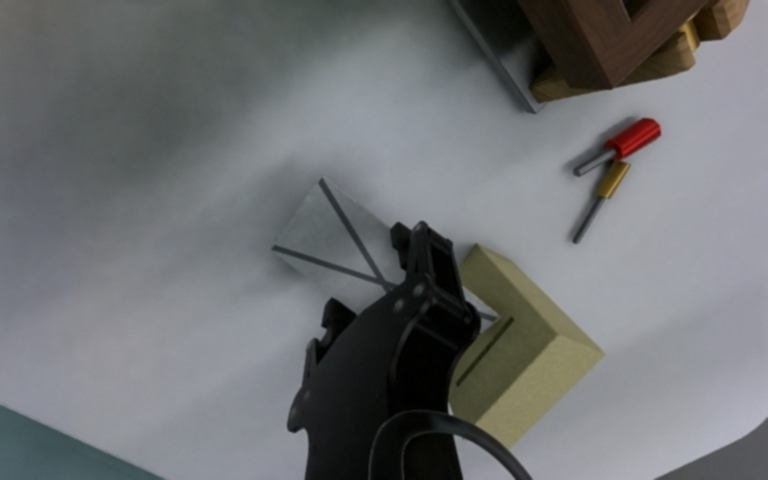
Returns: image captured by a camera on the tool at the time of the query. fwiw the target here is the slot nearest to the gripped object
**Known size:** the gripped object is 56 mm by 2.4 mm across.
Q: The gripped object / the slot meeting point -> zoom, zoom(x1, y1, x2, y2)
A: zoom(160, 20, 620, 480)
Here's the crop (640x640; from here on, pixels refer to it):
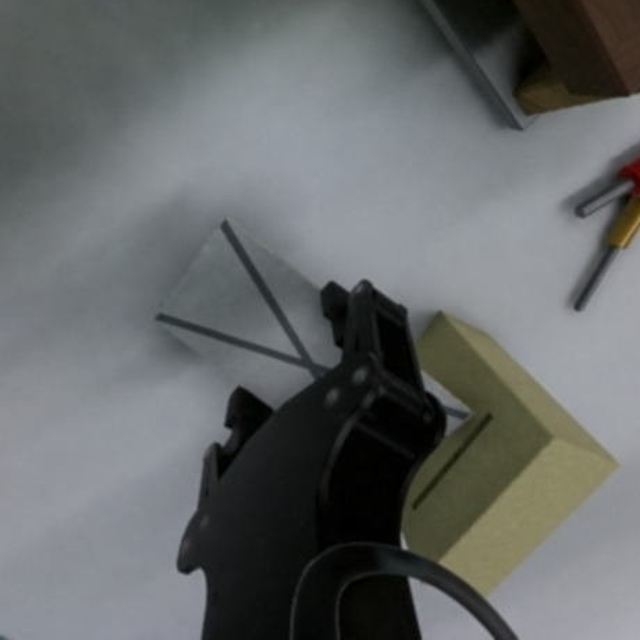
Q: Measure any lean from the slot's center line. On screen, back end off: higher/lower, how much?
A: Higher, 17°
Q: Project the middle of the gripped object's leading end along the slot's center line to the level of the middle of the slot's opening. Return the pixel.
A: (443, 458)
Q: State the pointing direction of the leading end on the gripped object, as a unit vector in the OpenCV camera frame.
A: [0.78, 0.61, 0.12]
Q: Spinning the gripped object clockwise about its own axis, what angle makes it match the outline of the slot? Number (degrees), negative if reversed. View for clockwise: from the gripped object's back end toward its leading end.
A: -5
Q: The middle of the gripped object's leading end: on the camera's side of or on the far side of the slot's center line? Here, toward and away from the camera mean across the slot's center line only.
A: far side
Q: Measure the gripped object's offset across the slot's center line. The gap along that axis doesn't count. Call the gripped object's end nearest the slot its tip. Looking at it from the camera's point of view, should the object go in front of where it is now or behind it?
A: front
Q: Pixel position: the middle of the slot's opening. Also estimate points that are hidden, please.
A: (450, 463)
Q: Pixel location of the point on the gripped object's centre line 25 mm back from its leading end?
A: (381, 418)
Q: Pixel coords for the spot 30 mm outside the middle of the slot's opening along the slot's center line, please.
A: (393, 444)
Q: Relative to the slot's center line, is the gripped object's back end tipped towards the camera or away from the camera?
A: away
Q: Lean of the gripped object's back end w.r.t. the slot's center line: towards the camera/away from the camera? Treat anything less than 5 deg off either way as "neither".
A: away
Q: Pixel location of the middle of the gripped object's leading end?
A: (425, 452)
